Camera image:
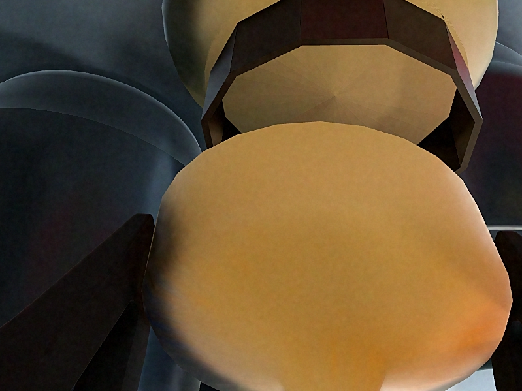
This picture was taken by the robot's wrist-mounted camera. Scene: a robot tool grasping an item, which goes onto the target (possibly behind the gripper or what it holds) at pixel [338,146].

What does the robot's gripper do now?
Tilt the item's tail end 9 degrees to the far side, pivoting on its leading end. Move the item 4.4 mm right and 8.7 mm to the near side. Then slide it straight on.
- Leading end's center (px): [317, 249]
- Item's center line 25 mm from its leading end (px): [319, 376]
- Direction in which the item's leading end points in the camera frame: [0.03, -0.63, 0.77]
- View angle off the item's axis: 51 degrees
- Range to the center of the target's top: 10.8 cm
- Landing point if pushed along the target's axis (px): [317, 173]
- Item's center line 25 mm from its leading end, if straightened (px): [317, 386]
